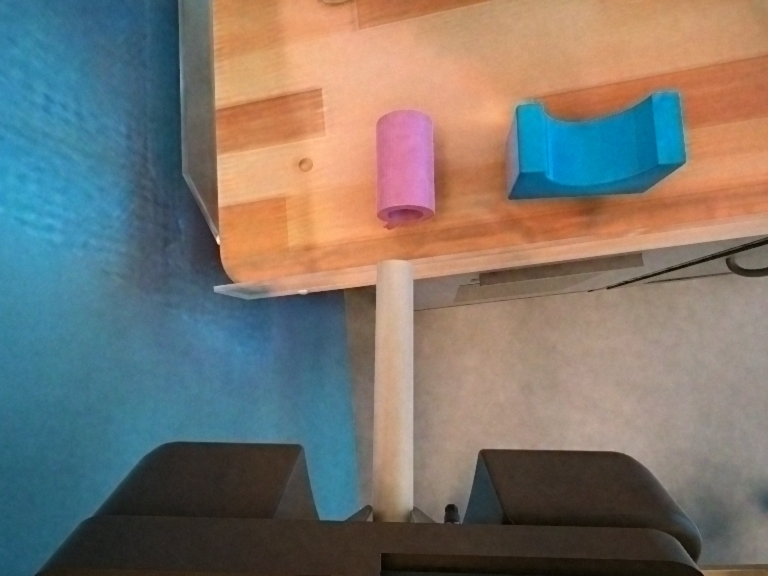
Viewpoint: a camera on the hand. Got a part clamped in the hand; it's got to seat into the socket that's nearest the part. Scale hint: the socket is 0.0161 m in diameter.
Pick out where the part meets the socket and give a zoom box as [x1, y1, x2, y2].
[270, 160, 520, 410]
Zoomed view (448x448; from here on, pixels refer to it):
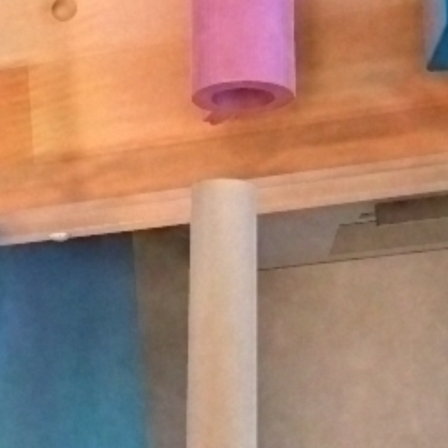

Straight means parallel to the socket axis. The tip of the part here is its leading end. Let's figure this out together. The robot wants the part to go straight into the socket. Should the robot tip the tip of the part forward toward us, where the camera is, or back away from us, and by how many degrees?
Forward toward us, 3 degrees.

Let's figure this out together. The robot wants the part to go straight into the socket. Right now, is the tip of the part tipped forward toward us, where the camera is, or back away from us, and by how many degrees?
Back away from us, 3 degrees.

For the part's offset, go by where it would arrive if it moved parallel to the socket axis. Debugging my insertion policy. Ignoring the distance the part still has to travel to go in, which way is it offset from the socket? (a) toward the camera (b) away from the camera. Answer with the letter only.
a

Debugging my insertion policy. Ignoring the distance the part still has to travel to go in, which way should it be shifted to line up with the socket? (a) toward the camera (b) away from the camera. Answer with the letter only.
b
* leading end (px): [224, 186]
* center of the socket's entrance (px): [242, 98]
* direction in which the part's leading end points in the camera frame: [0.02, -0.98, 0.18]
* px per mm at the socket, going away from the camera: 1.3
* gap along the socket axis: 24.4 mm
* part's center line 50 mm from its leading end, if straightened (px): [226, 409]
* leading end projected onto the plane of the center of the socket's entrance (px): [222, 83]
